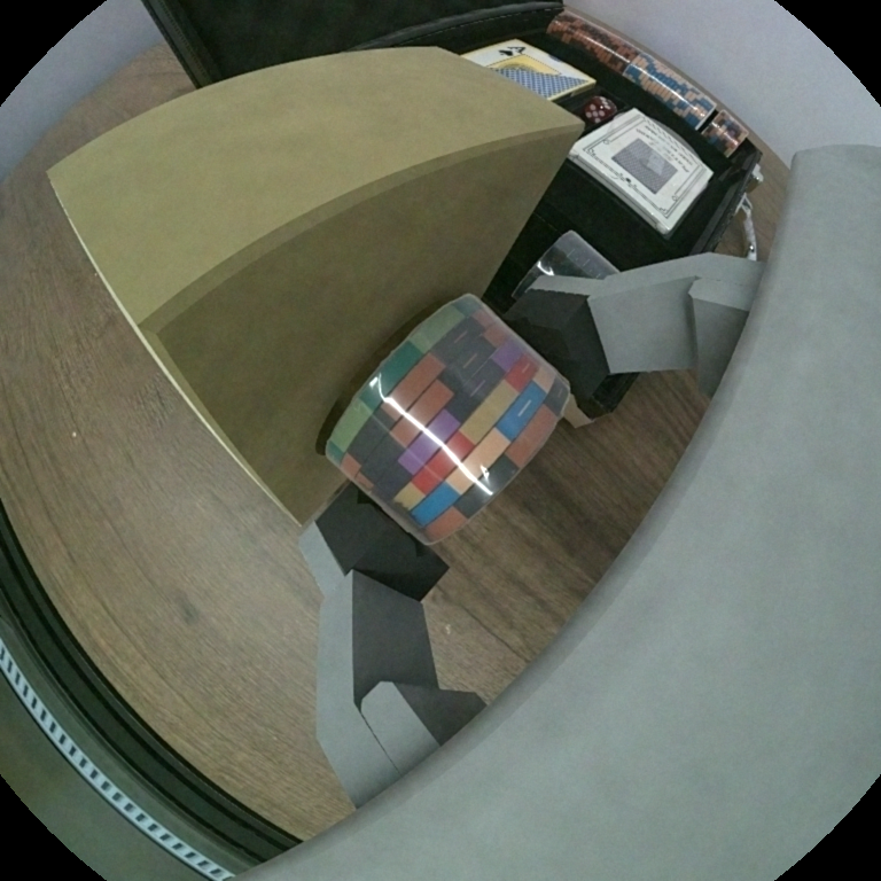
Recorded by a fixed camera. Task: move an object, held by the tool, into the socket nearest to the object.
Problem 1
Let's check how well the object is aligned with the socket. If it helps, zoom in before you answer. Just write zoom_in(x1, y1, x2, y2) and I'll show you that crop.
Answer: zoom_in(200, 160, 600, 560)
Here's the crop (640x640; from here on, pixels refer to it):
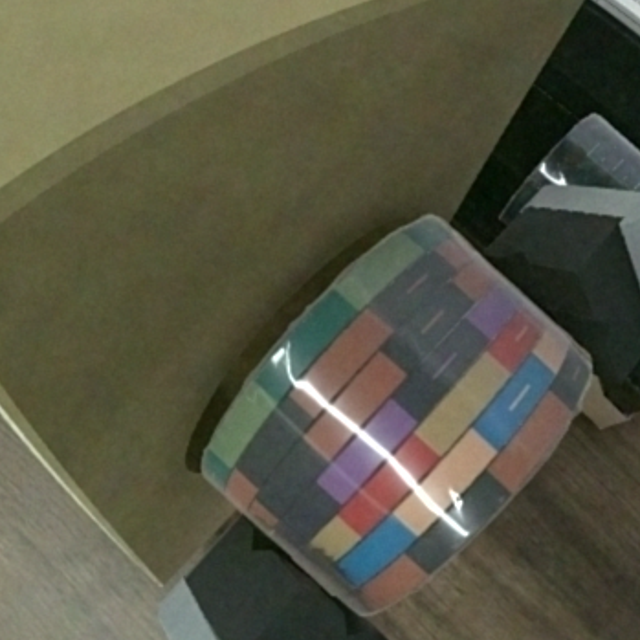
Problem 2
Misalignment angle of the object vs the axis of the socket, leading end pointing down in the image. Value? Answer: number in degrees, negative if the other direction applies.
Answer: 0
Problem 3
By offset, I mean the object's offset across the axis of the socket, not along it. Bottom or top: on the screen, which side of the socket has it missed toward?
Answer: top
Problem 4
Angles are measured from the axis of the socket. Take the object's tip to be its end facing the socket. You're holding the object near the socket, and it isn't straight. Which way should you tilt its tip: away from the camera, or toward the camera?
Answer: away
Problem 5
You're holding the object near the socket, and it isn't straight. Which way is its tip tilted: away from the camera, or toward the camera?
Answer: toward
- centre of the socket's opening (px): (307, 349)
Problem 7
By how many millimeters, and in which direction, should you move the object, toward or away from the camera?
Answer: 4.7 mm away from the camera
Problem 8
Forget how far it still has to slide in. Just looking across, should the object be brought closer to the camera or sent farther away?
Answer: farther away
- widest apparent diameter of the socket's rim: 336 px
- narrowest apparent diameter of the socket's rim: 76 px
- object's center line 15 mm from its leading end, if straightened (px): (412, 429)
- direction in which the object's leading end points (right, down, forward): [-0.74, -0.67, -0.03]
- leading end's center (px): (318, 344)
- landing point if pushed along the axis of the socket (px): (308, 336)
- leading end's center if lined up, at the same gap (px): (316, 357)
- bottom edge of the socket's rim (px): (200, 473)
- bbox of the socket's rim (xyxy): [185, 216, 416, 473]
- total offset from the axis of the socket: 4.8 mm
